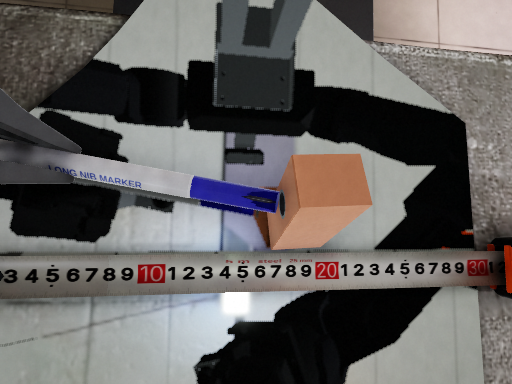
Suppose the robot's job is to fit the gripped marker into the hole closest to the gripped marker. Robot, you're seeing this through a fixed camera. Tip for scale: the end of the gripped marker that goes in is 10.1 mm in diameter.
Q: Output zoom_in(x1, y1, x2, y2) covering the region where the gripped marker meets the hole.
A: zoom_in(200, 160, 310, 270)
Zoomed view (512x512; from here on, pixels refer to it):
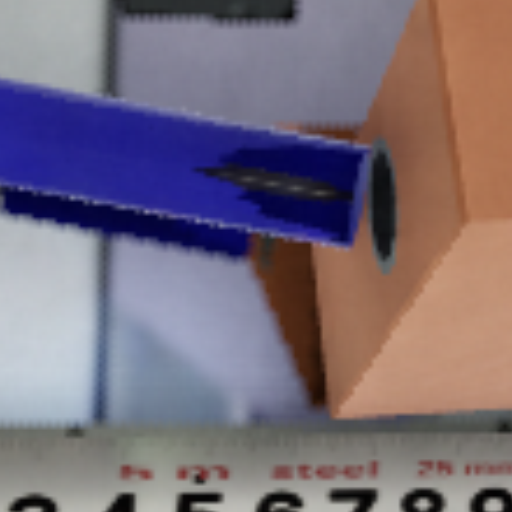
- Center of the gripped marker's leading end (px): [358, 197]
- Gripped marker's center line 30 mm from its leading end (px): [51, 140]
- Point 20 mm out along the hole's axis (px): [177, 213]
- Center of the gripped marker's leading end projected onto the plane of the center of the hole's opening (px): [384, 196]
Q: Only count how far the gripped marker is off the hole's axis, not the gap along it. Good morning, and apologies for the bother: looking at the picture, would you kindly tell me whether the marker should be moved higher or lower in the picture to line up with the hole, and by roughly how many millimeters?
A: Lower, by 0.8 mm
